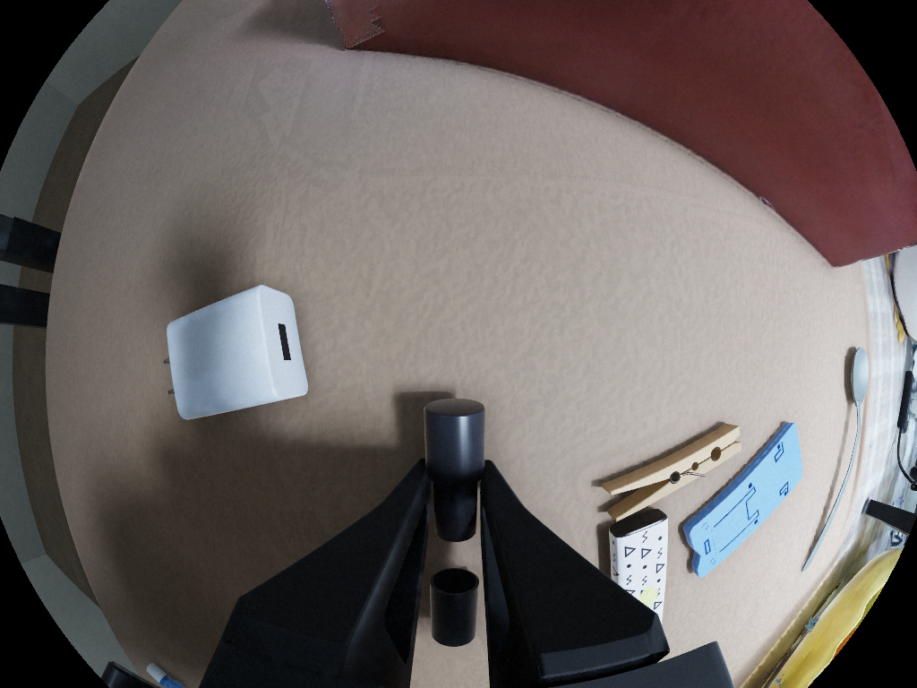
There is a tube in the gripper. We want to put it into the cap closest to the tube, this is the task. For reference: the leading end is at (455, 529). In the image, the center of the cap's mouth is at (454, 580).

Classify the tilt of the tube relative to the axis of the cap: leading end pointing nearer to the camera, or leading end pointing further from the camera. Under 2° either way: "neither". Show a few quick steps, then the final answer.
Leading end at (455, 529)
30 mm back along its center line: (455, 449)
If it were straight, that would be at (457, 444)
The difference has a component of 3.7 px nearer to the camera
At about 0.82 px/mm, that's 3.7 / 0.82 = 4.5 mm
Its back end leans asin(4.5 / 30) = 9° that way, so its leading end points further from the camera
So: Further
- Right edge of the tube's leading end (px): (476, 529)
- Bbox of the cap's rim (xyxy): [432, 569, 476, 593]
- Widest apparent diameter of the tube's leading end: 41 px
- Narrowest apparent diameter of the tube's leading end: 24 px
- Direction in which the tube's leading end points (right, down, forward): [0.00, 0.99, 0.10]
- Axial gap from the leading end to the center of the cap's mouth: 23.5 mm
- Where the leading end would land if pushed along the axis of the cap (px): (454, 583)
